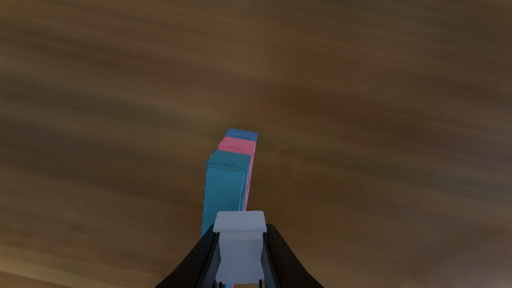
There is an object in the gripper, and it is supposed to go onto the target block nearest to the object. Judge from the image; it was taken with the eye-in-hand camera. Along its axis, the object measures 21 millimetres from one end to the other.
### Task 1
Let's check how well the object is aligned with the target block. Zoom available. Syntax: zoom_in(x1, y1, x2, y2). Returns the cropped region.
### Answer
zoom_in(140, 98, 330, 288)
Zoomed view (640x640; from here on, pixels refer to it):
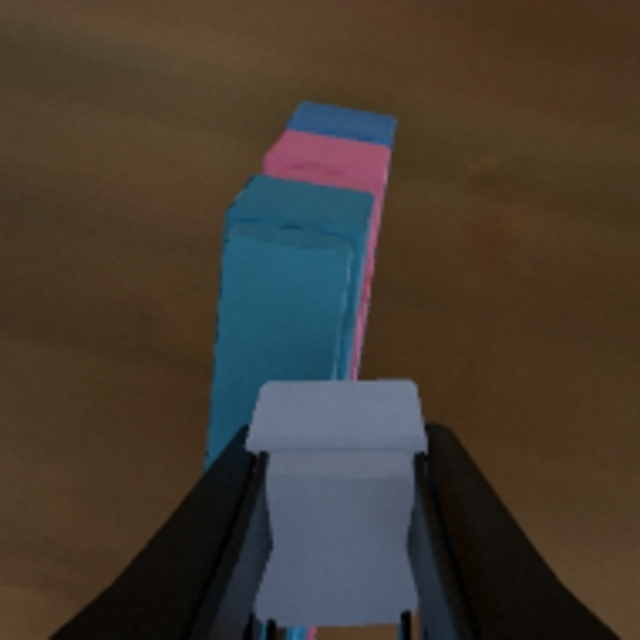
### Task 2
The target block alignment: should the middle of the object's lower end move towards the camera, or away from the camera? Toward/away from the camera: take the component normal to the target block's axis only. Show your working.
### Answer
Leading end at (339, 452), target block at (273, 362)
Gap along the axis ≈ 10.3 mm
Pushed straight on, it lands at (349, 404)
Its miss has a component of 19.6 px away from the camera
Scale that way ≈ 5.98 px/mm
Offset = 19.6 / 5.98 = 3.3 mm
Final answer: towards
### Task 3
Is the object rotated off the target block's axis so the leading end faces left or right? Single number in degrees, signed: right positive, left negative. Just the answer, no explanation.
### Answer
-4
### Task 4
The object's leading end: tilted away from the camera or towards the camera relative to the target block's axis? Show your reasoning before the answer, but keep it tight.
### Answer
Leading end at (339, 452)
20 mm back along its center line: (336, 548)
If it were straight, that would be at (313, 576)
The difference has a component of 30.1 px towards the camera
At about 7.38 px/mm, that's 30.1 / 7.38 = 4.1 mm
Its rear end leans asin(4.1 / 20) = 12° that way, so its leading end points away from the camera
Final answer: away
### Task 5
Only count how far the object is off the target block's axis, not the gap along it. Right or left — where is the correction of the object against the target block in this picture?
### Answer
Left
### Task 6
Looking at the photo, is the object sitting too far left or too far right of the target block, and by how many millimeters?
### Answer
Too far right, 12.0 mm
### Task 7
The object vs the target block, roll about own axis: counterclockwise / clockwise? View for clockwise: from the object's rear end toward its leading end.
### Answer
counterclockwise
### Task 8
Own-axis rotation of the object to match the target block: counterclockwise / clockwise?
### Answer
clockwise
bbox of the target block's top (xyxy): [204, 232, 351, 480]
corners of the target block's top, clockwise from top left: (222, 232), (351, 253), (320, 480), (204, 460)
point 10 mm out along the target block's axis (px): (257, 405)
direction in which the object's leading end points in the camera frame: [-0.05, -0.13, 0.99]
